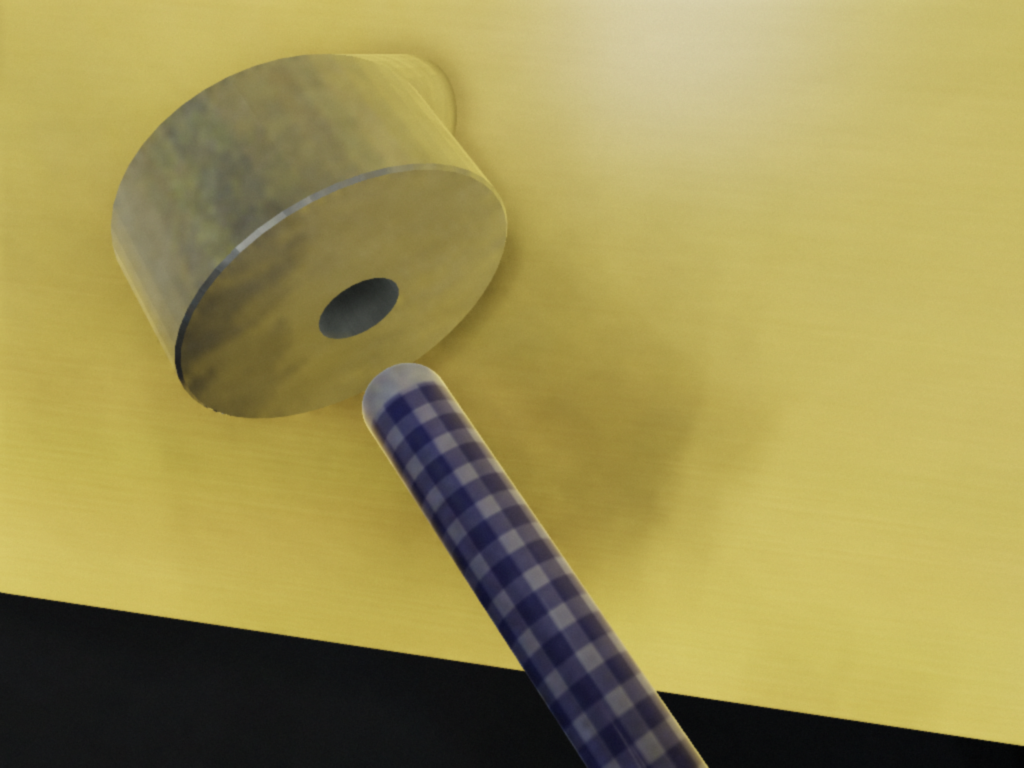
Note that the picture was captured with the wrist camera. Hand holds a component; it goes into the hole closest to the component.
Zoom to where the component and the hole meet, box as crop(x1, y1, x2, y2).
crop(160, 90, 640, 570)
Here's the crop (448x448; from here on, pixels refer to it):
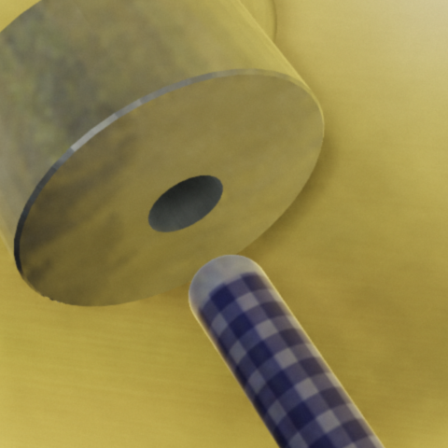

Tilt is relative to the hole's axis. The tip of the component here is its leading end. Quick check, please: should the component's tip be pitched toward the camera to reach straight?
Yes

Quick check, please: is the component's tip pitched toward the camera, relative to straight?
No

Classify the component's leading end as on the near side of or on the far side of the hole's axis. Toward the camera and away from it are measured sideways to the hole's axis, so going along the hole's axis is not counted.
far side

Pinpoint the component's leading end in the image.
(213,268)

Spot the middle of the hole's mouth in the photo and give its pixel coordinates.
(186,204)

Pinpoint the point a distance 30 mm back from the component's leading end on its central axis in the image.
(302,406)

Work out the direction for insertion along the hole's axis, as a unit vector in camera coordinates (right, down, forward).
[-0.55, -0.77, 0.33]

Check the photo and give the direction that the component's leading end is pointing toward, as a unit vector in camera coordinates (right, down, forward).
[-0.53, -0.70, 0.48]

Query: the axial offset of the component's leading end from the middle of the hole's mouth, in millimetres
12 mm

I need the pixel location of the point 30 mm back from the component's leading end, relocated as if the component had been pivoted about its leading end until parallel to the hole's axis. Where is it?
(307,413)

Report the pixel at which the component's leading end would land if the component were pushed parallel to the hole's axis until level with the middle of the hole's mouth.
(179,215)

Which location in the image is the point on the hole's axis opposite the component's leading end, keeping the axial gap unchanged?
(221,257)
